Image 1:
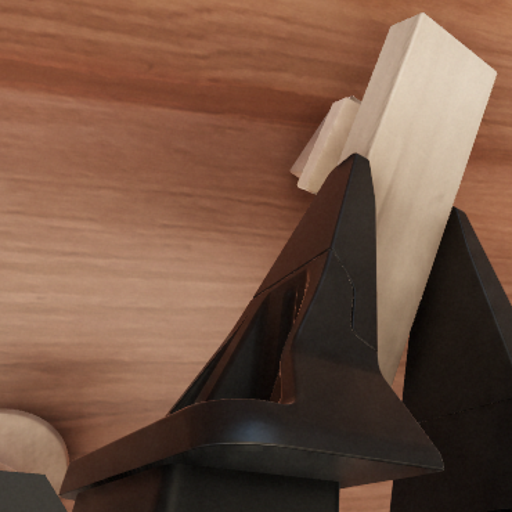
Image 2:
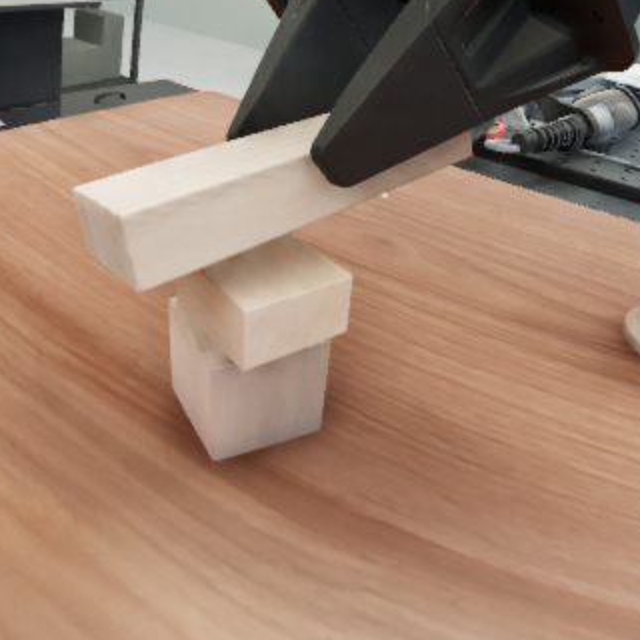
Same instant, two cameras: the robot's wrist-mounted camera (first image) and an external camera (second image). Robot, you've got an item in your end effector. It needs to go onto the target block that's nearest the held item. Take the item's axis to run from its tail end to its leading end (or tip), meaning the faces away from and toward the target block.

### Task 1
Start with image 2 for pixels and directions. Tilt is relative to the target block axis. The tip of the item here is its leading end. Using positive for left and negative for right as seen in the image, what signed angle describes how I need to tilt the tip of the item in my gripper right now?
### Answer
15.0°
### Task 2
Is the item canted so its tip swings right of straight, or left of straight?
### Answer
Right
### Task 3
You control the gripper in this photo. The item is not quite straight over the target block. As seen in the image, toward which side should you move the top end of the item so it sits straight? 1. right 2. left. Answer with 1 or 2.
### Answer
1
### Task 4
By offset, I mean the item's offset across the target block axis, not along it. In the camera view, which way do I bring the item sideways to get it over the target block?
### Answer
To the left
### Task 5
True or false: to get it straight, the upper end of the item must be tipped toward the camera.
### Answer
True
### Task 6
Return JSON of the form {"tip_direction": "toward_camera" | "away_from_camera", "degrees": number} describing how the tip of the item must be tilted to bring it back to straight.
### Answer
{"tip_direction": "away_from_camera", "degrees": 5.7}
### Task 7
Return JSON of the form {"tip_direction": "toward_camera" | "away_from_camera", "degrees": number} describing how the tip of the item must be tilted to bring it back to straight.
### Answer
{"tip_direction": "away_from_camera", "degrees": 5.7}
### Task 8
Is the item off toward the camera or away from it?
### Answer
away
